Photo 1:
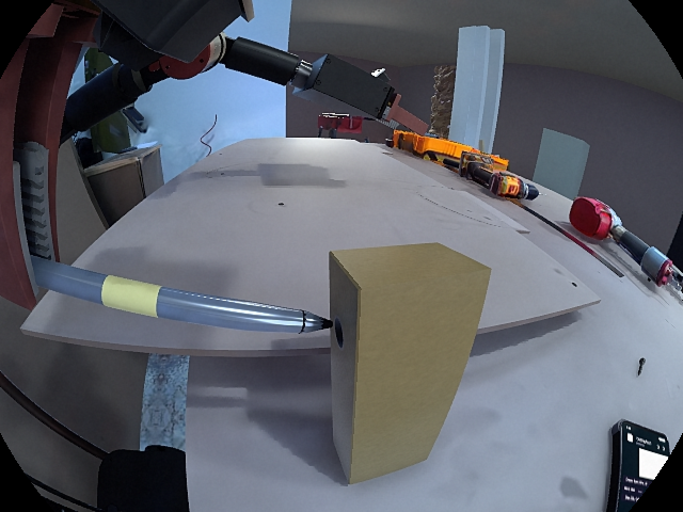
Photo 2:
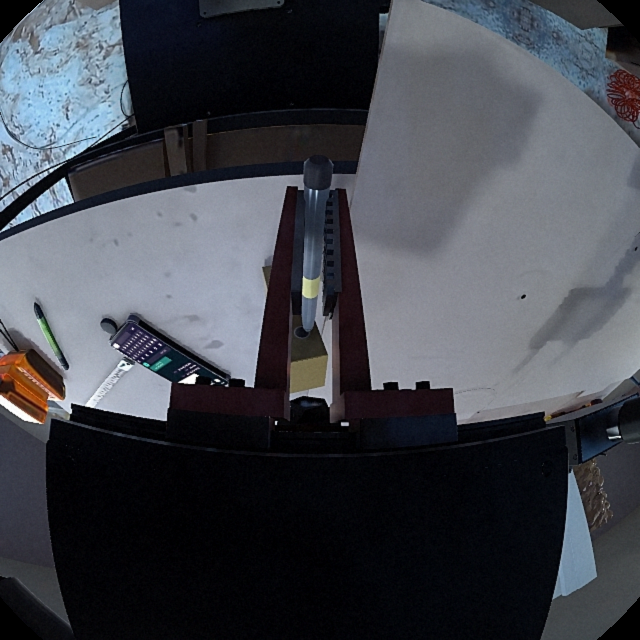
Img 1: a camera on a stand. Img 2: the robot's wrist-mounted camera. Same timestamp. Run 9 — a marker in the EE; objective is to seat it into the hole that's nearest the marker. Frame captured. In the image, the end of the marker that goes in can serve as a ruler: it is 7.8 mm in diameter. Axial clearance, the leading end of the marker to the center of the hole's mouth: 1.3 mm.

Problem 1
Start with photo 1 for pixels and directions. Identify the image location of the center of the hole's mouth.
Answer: (338, 332)
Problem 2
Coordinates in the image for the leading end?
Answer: (331, 324)
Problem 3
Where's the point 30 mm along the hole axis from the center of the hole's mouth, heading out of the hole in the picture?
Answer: (238, 344)
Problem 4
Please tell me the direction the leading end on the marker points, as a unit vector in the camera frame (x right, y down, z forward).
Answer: [0.90, 0.17, 0.40]
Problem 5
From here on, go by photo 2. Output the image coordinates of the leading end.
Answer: (307, 331)
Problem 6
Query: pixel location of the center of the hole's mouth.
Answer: (302, 332)
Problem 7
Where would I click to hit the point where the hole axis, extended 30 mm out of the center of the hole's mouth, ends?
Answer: (302, 299)
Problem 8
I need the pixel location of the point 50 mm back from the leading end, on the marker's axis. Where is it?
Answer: (310, 292)
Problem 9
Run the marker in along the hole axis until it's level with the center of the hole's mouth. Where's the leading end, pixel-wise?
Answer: (307, 332)
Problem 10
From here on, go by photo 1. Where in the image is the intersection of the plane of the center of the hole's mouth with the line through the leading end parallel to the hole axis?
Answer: (335, 323)
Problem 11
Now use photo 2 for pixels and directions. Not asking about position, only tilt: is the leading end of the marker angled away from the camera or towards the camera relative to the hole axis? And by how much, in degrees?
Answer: Away, 17 deg
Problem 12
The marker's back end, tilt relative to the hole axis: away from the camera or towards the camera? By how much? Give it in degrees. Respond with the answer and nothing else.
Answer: Towards, 17 deg
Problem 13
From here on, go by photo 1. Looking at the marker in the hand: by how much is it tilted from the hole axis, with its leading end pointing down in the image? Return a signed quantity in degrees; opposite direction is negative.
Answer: 11
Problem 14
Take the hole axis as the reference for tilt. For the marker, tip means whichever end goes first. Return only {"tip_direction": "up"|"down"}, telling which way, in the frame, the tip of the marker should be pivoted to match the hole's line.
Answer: {"tip_direction": "up"}
